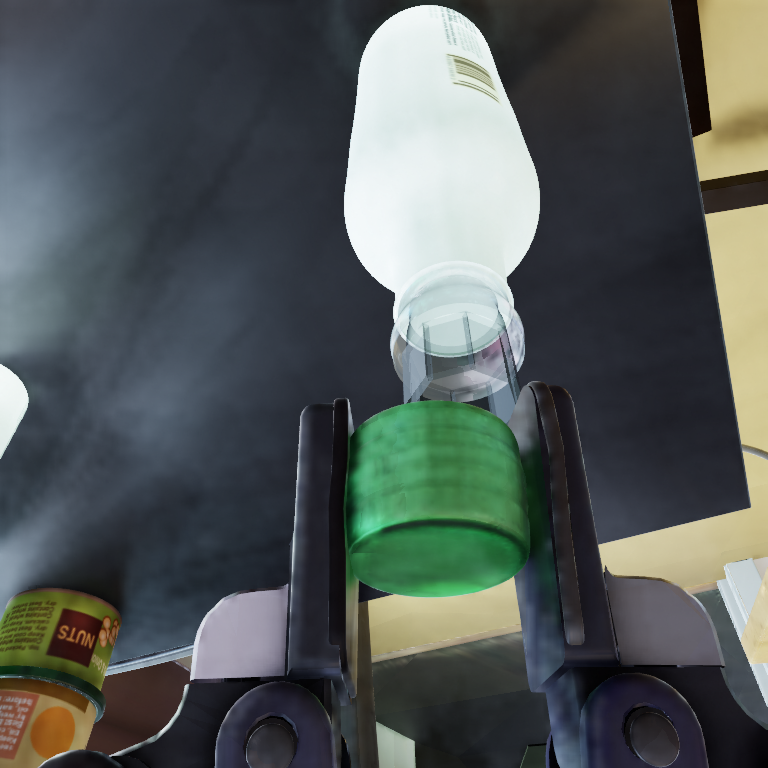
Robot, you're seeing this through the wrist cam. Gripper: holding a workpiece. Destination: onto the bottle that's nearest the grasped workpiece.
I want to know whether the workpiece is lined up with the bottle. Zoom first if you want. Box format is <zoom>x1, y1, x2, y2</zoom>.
<zoom>150, 260, 570, 680</zoom>
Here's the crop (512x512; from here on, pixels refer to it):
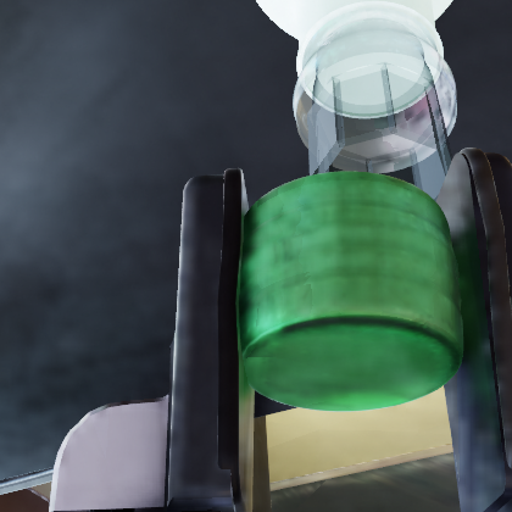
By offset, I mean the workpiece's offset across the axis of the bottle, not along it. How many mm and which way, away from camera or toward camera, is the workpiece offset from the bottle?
9.5 mm toward the camera.
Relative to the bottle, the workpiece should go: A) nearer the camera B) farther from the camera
B
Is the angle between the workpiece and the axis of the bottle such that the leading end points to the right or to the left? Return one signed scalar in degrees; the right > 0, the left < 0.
1
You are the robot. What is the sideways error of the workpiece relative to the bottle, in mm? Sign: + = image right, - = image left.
-6.1 mm
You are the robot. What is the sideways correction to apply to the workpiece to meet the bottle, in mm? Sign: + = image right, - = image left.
+6.1 mm
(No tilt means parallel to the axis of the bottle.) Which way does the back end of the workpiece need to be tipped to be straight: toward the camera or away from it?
The back end needs to be tipped toward the camera.
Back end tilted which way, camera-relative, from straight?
Away from the camera.
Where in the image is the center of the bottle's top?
(384,182)
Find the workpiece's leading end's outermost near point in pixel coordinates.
(332,165)
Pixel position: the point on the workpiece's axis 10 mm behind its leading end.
(346,306)
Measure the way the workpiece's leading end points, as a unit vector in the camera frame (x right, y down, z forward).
[0.00, -0.77, 0.64]
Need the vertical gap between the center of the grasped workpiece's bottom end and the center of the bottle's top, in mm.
16.8
